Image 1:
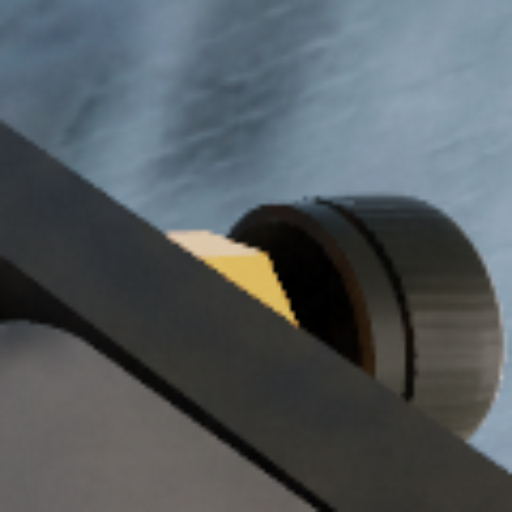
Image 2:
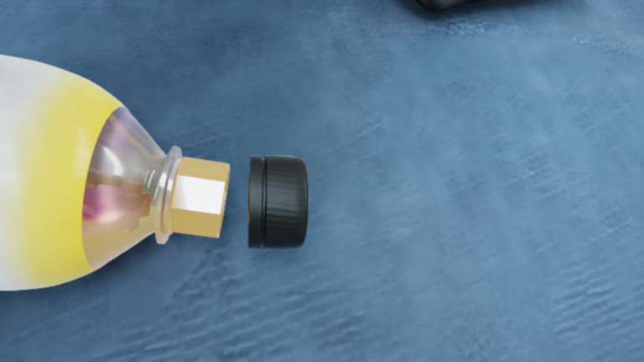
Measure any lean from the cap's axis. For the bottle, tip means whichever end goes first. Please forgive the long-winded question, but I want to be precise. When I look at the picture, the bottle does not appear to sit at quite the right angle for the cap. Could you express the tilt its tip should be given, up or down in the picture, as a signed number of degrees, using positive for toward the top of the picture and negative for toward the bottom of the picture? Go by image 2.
+7°

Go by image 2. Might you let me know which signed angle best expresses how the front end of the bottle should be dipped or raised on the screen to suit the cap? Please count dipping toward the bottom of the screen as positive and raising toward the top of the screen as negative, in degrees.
-7°

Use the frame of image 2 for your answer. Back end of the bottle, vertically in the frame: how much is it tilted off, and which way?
7°, up
